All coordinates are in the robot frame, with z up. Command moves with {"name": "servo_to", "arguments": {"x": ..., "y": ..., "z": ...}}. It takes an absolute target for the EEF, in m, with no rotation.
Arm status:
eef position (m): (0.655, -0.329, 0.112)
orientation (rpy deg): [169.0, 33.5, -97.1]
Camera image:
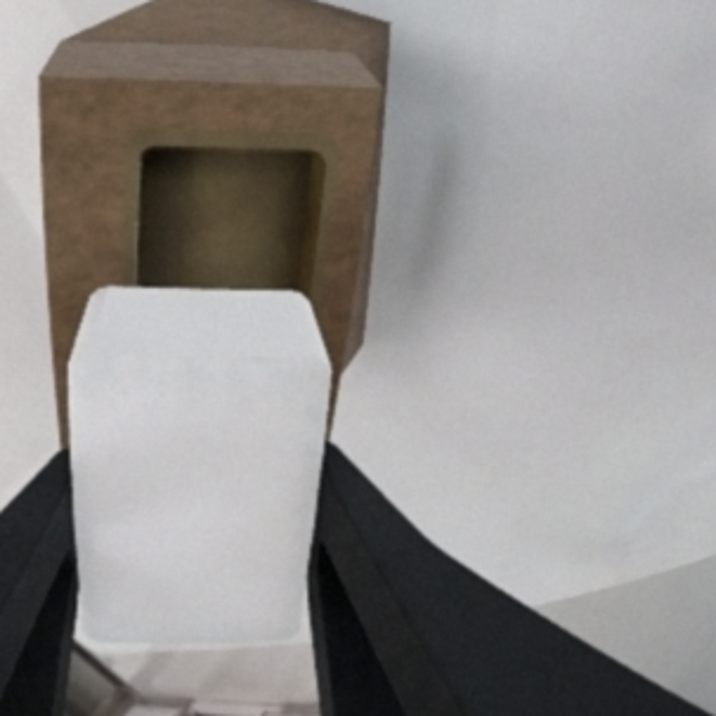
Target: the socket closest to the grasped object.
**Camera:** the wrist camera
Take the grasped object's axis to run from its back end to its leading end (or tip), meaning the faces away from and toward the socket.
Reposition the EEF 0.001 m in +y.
{"name": "servo_to", "arguments": {"x": 0.655, "y": -0.328, "z": 0.112}}
